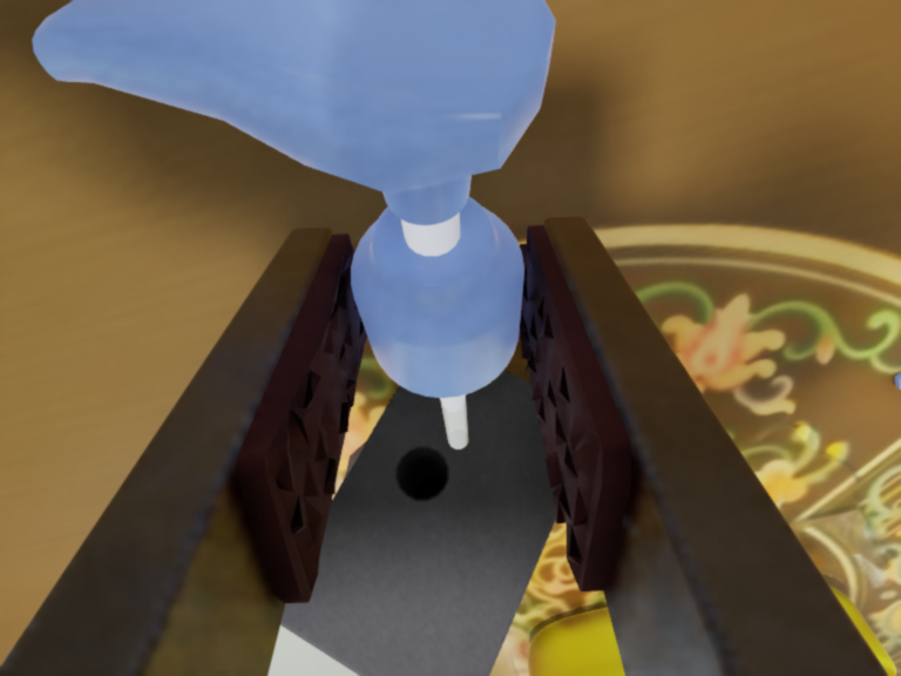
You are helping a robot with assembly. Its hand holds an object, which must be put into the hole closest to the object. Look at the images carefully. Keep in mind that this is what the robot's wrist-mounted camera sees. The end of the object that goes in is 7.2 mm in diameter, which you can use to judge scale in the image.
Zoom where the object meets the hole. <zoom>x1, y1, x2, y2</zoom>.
<zoom>340, 340, 550, 550</zoom>
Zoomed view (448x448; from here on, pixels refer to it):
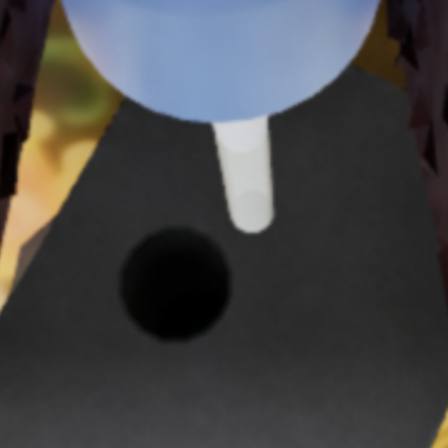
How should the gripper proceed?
Shift the object 8.5 mm left and 7.0 mm toward the bottom of the picture. Then guide it straight in.
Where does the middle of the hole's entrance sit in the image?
[175, 283]
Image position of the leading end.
[251, 211]
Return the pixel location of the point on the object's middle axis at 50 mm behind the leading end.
[228, 20]
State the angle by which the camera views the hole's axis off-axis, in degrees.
11 deg
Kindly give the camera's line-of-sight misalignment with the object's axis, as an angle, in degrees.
15 deg
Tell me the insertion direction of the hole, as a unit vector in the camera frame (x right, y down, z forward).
[0.04, 0.40, 0.91]
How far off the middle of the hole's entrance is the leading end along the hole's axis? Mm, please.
Unclear when looking along the axis: roughly 0 to 14 mm. A look from the side would settle it.
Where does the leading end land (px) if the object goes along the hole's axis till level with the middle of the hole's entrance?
[252, 219]
